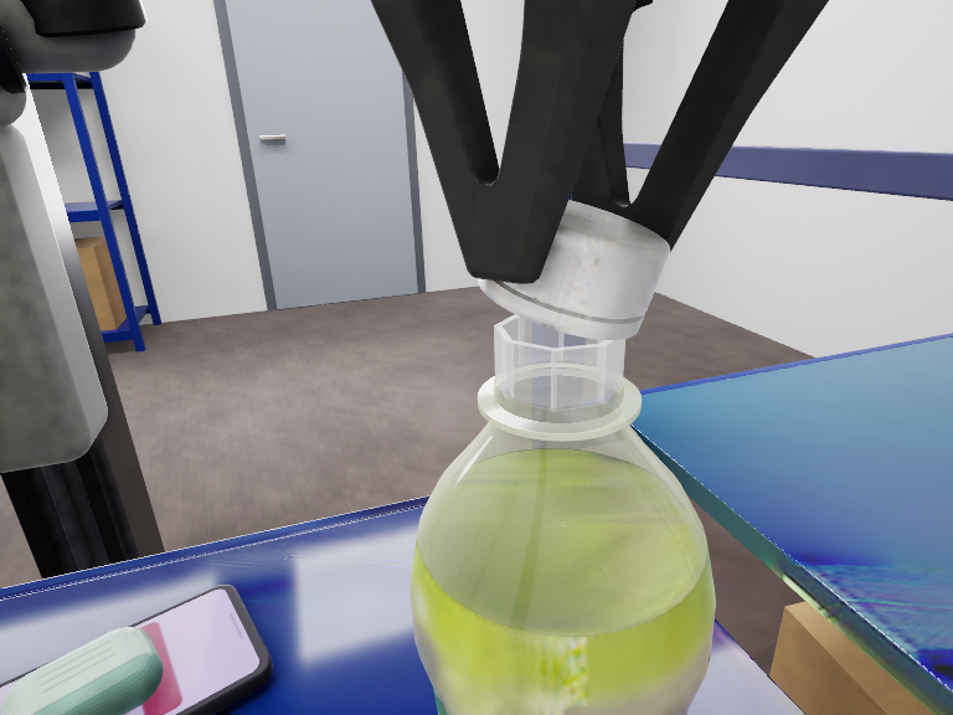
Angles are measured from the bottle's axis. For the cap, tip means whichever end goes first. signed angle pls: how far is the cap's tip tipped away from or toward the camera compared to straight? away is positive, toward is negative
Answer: +2°
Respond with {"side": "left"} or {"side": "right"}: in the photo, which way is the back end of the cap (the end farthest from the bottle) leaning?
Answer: {"side": "right"}
